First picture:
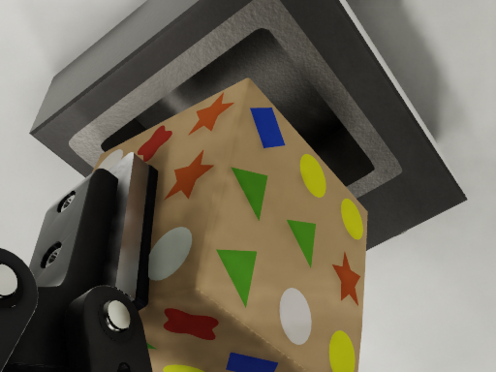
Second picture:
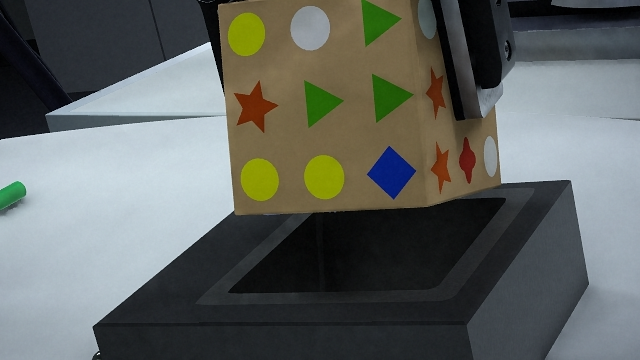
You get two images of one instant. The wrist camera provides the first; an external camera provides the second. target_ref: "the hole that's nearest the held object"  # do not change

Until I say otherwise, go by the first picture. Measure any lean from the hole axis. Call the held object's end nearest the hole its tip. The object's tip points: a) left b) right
b

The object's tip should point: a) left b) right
a

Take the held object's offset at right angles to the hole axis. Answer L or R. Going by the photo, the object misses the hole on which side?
L

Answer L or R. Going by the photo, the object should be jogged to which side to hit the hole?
R

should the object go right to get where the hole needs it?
yes

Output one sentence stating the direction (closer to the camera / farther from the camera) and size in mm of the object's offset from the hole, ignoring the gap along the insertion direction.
The object is 0.8 mm closer to the camera.

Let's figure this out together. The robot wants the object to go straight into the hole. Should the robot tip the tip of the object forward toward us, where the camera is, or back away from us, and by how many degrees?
Back away from us, 10 degrees.

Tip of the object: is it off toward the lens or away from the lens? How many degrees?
Toward the lens, 10°

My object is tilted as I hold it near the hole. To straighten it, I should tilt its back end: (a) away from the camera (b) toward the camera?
b
